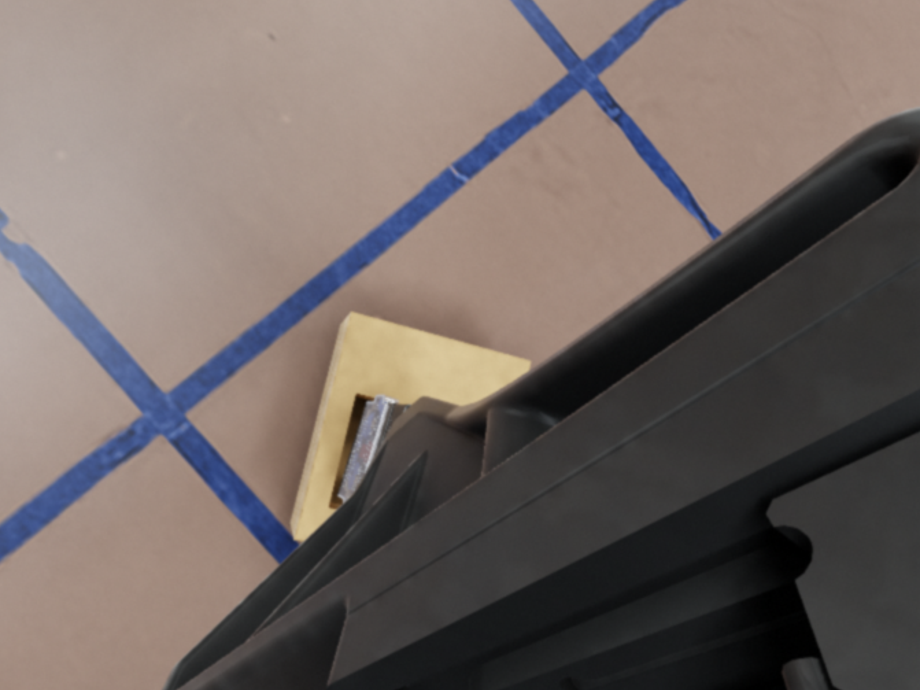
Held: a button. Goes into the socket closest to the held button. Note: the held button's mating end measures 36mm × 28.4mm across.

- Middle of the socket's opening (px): x=386, y=459
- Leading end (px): x=390, y=459
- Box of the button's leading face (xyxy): [335, 397, 441, 520]
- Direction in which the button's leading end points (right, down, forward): [-0.34, 0.10, 0.94]
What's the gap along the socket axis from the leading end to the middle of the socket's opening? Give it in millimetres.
Unclear from nearly end-on: probably 0 to 15 mm. A side view would help.
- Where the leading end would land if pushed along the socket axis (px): x=387, y=458
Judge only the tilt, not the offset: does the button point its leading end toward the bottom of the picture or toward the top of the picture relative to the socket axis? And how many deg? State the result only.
Up, 1.8 degrees
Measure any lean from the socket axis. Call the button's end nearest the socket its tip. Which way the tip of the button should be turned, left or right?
It should be turned to the right.
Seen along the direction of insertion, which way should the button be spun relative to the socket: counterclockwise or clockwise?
It should be spun counterclockwise.
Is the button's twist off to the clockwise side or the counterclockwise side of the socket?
clockwise
